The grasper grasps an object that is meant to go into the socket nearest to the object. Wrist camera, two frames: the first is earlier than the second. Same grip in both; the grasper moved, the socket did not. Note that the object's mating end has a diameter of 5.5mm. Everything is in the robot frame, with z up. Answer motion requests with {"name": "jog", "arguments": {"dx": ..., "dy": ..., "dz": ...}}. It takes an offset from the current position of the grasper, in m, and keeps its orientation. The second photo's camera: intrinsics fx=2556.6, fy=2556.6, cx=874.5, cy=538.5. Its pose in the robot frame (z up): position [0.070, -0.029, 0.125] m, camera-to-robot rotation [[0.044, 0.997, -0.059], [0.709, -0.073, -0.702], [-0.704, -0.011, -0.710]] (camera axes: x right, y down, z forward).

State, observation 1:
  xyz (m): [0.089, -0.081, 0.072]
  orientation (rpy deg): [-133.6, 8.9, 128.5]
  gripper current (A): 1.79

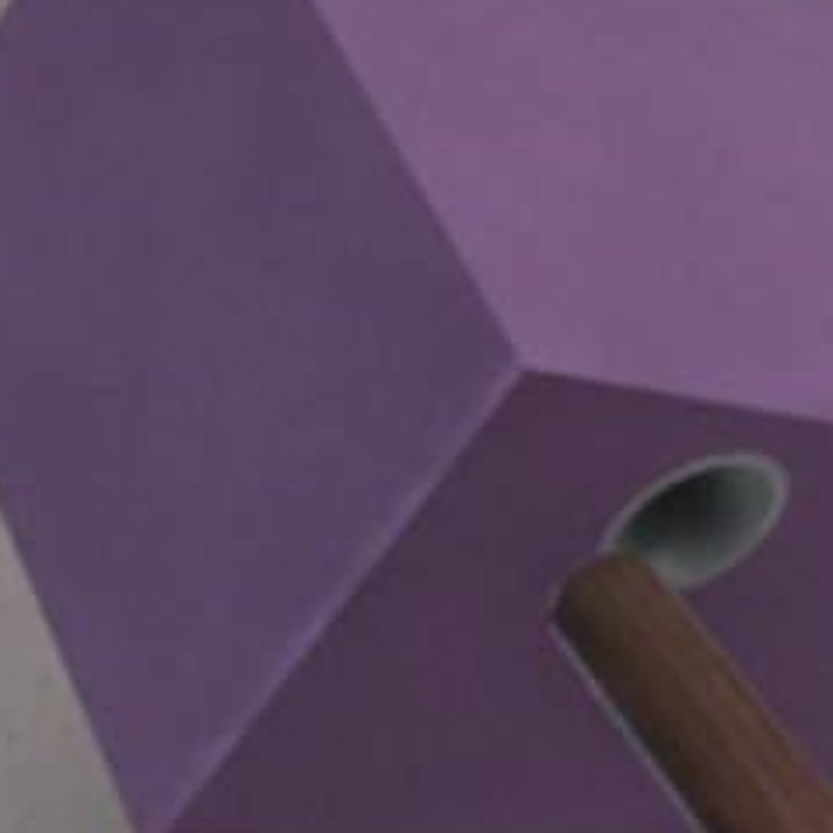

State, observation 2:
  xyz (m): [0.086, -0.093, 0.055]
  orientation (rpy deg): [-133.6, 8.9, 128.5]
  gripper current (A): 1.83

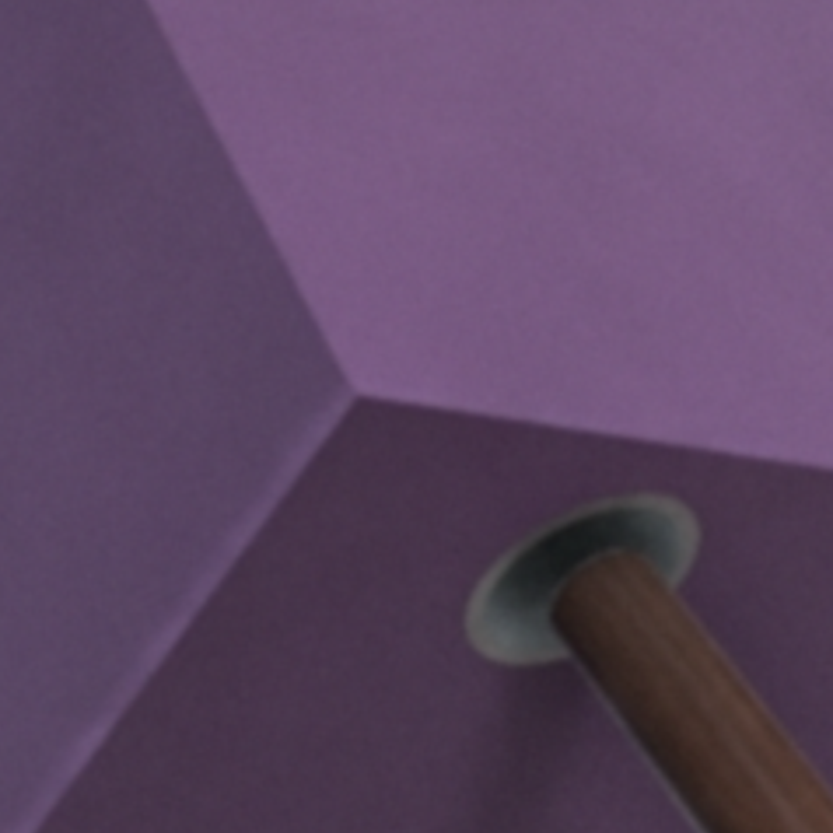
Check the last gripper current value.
1.83 A
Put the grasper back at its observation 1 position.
{"name": "jog", "arguments": {"dx": 0.003, "dy": 0.012, "dz": 0.017}}
